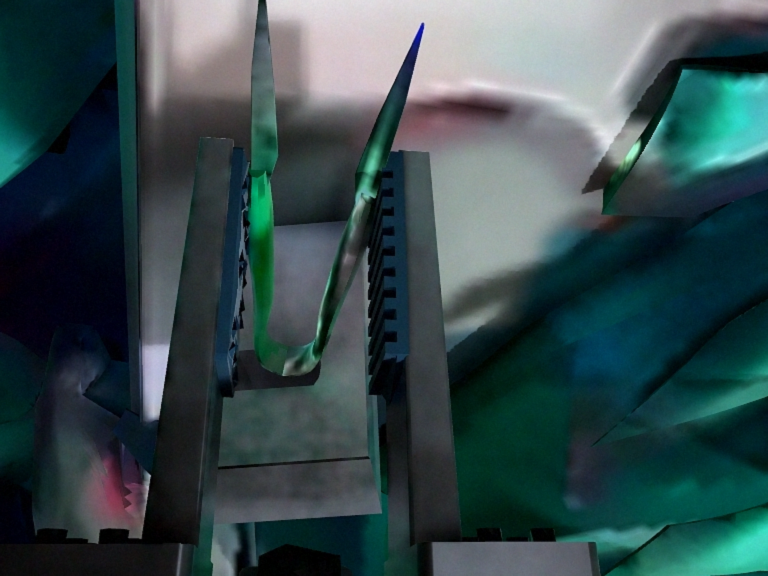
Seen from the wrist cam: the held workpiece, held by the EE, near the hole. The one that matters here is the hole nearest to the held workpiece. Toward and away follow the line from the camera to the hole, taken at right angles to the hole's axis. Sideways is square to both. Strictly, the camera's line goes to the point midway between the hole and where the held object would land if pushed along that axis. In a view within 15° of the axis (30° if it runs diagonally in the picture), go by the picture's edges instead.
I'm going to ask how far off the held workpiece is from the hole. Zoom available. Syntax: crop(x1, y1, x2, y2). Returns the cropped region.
crop(110, 160, 380, 430)
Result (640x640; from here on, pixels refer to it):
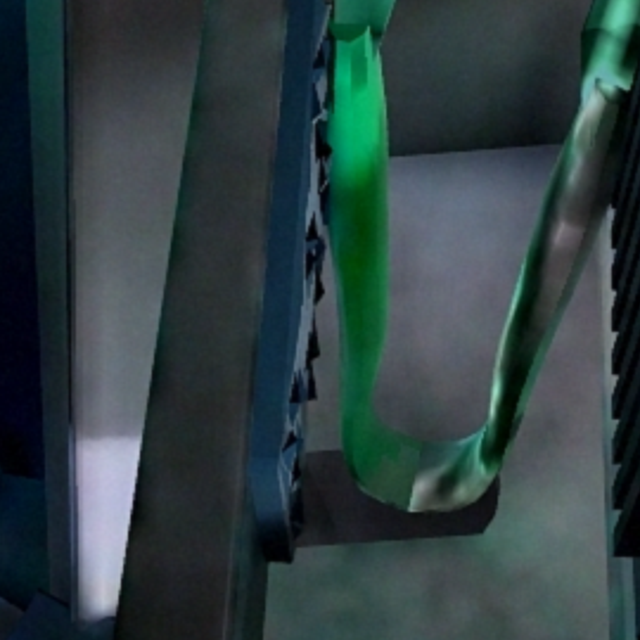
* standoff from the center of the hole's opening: 2 mm
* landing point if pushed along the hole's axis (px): (420, 491)

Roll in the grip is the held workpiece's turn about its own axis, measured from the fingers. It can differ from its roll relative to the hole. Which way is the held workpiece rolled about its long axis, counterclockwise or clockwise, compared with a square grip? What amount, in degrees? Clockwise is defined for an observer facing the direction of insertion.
7 degrees clockwise

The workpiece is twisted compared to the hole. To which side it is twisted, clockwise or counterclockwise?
Clockwise

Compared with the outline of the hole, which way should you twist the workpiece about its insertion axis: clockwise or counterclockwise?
Twist it counterclockwise.
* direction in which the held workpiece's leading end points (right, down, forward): [-0.18, 0.56, 0.81]
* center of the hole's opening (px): (390, 492)

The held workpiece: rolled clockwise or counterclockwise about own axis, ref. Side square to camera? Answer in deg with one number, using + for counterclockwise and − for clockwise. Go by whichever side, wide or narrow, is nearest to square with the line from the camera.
-2
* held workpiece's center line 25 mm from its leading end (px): (434, 369)

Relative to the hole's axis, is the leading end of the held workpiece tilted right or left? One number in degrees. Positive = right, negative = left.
-13

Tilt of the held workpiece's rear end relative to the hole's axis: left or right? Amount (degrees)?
13 degrees right
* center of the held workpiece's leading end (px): (417, 481)

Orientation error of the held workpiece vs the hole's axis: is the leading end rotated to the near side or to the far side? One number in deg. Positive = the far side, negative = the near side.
6

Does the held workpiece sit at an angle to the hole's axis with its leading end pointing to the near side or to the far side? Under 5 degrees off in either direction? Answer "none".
far side
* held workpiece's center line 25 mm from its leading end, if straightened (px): (375, 365)
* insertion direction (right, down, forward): [0.07, 0.57, 0.82]
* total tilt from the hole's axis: 14 degrees
